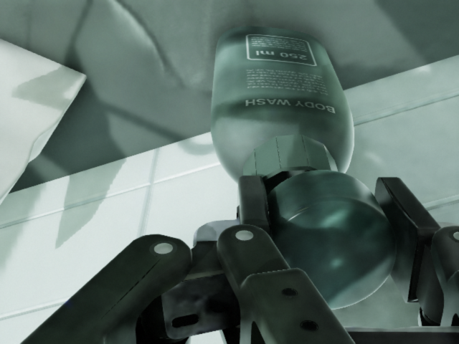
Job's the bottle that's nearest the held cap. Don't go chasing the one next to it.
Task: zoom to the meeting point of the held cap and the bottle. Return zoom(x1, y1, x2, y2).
zoom(179, 64, 459, 344)
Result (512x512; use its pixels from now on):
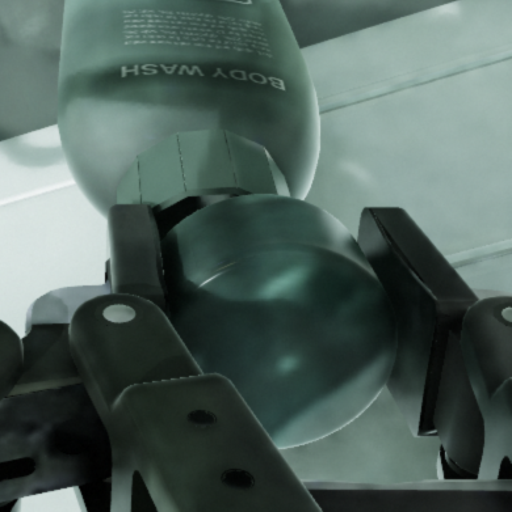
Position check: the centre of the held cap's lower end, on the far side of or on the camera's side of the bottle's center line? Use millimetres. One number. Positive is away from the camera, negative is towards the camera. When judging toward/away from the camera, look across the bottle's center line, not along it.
2
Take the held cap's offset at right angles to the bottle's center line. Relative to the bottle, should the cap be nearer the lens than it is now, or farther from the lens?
Nearer
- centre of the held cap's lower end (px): (253, 285)
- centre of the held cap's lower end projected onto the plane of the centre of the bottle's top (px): (248, 265)
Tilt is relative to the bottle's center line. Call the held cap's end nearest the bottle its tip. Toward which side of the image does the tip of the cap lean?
Left
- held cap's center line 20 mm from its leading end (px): (276, 346)
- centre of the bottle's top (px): (211, 263)
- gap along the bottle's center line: 6 mm
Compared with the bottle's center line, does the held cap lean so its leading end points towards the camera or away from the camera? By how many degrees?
away, 10.7°
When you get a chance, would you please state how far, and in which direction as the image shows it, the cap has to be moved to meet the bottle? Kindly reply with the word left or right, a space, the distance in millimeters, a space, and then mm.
left 6 mm
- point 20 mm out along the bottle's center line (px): (225, 340)
